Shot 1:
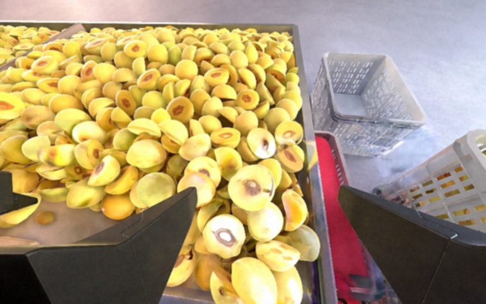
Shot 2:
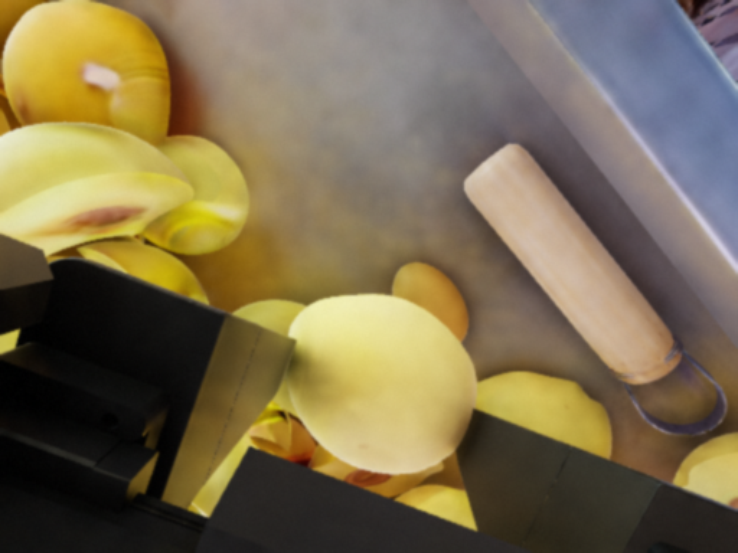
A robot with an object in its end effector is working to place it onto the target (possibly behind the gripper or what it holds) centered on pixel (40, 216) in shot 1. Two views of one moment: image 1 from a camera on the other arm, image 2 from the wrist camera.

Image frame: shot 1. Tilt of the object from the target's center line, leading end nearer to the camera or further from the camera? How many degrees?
nearer, 14°
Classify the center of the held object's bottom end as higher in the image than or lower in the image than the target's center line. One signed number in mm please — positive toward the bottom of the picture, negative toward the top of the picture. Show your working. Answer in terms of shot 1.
Leading end at (26, 207), target at (40, 216)
Gap along the axis ≈ 35.2 mm
Pushed straight on, it lands at (44, 212)
Its miss has a component of 5.4 px toward the top of the picture
Scale that way ≈ 0.61 px/mm
Offset = 5.4 / 0.61 = 8.9 mm
Answer: -8.9
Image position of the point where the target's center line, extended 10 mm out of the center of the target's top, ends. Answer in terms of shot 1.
(35, 215)
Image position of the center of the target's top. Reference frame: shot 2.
(423, 319)
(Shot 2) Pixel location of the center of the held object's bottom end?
(380, 374)
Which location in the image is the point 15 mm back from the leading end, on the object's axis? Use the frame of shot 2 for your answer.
(374, 410)
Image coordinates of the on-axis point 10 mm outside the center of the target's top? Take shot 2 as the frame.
(418, 330)
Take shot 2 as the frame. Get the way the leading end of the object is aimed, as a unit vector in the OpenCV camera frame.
[0.15, -0.54, 0.83]
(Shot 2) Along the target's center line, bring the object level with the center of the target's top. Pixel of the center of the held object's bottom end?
(404, 327)
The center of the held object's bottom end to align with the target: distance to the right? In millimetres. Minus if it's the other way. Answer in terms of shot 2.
+5.5
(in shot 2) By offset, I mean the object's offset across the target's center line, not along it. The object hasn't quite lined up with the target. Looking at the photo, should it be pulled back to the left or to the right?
It should be pulled back to the right.
